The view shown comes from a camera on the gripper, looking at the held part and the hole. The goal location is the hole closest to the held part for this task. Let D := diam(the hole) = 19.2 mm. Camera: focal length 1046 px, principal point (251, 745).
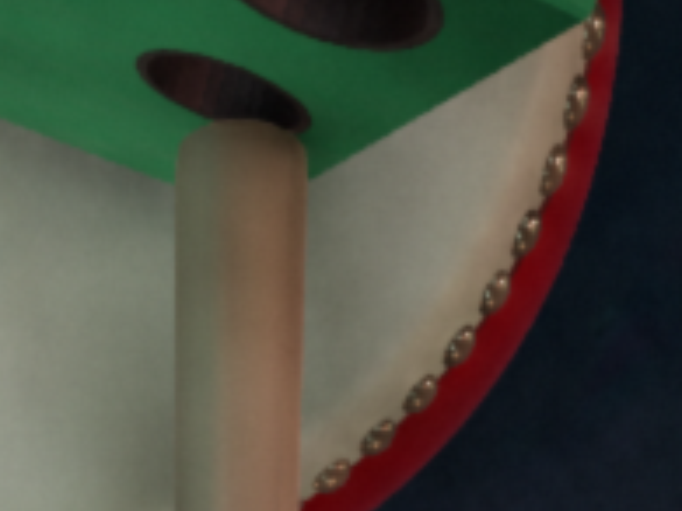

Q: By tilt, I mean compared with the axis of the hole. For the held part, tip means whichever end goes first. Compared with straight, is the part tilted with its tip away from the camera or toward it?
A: It's tilted with its tip away from the camera.
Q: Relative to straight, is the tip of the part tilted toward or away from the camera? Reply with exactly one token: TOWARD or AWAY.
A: AWAY
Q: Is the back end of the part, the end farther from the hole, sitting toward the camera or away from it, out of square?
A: Toward the camera
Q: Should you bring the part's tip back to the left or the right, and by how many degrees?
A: The right, 15°
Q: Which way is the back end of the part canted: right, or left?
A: It's canted right.
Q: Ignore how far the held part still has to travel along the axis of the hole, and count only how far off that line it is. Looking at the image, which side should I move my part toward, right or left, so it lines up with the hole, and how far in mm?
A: Left, 3 mm
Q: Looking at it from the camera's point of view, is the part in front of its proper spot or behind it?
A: behind
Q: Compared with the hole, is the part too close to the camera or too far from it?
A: Too far
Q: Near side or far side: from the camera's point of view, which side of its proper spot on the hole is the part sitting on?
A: Far side
